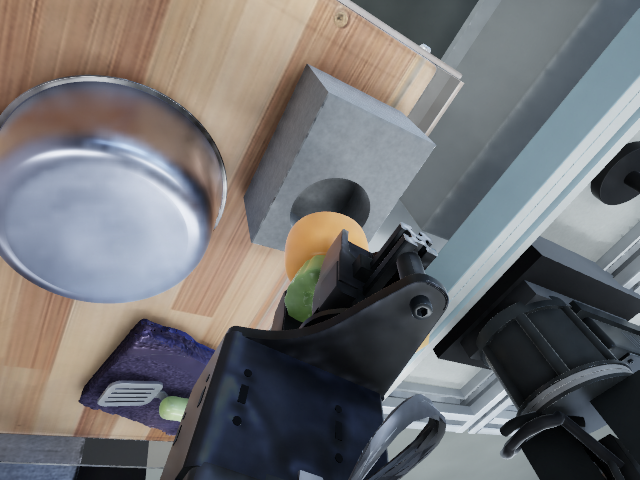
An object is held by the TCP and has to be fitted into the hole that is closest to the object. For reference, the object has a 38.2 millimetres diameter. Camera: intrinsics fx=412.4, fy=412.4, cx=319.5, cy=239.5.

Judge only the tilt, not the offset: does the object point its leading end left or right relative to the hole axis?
right

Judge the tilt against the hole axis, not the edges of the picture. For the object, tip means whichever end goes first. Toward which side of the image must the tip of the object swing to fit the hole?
Left

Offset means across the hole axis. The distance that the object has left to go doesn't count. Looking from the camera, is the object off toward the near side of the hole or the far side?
Near side

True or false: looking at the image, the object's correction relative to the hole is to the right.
True

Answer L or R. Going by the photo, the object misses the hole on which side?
L

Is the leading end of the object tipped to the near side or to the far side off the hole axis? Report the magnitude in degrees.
far side, 11°
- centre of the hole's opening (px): [330, 213]
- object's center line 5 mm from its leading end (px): [326, 250]
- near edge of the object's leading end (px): [313, 211]
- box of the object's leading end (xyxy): [286, 210, 366, 277]
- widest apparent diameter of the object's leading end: 80 px
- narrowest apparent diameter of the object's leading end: 67 px
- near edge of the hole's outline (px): [317, 181]
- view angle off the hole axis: 37°
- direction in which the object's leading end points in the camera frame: [0.01, -0.52, 0.85]

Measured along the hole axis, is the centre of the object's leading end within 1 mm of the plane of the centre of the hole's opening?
no
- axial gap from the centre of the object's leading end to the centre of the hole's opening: 28 mm
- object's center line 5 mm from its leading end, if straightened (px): [329, 251]
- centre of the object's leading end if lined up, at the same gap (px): [345, 246]
